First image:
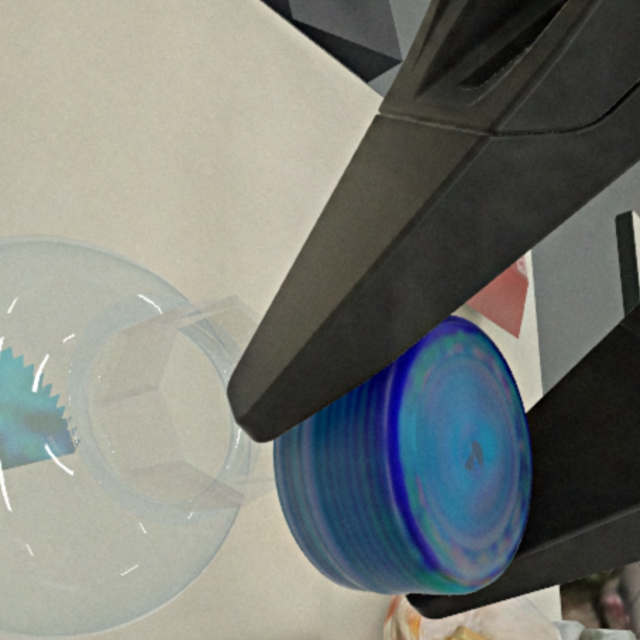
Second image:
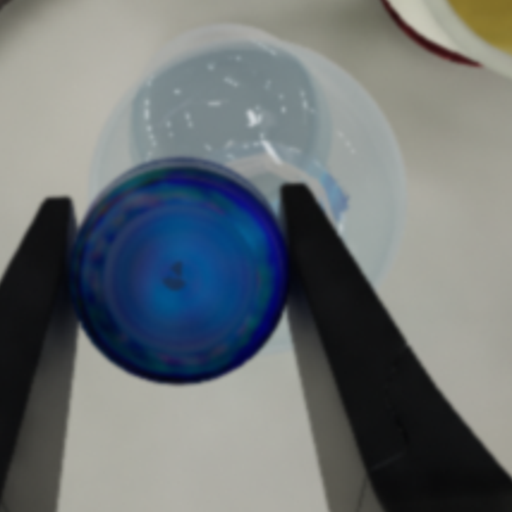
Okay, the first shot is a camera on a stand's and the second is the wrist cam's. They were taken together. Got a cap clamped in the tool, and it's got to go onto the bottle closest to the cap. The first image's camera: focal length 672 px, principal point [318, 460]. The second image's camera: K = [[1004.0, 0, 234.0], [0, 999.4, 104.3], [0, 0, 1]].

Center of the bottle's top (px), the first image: [239, 398]
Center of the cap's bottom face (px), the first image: [364, 461]
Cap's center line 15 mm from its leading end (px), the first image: [467, 451]
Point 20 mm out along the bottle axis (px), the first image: [363, 366]
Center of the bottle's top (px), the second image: [261, 242]
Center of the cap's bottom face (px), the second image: [180, 257]
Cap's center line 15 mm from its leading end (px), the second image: [180, 278]
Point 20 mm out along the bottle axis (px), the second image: [270, 274]
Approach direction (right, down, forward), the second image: [-0.04, -0.11, 0.99]
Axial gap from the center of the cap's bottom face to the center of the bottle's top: 11.8 mm
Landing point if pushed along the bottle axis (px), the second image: [181, 239]
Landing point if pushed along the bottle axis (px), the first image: [296, 471]
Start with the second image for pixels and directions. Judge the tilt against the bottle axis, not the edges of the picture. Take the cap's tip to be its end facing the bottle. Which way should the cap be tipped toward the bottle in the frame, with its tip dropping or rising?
rising
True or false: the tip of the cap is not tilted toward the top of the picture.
True
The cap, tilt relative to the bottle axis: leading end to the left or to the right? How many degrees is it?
Left, 1°
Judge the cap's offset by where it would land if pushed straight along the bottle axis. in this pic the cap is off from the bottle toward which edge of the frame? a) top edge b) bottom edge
a
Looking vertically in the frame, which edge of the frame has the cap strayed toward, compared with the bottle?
The top edge
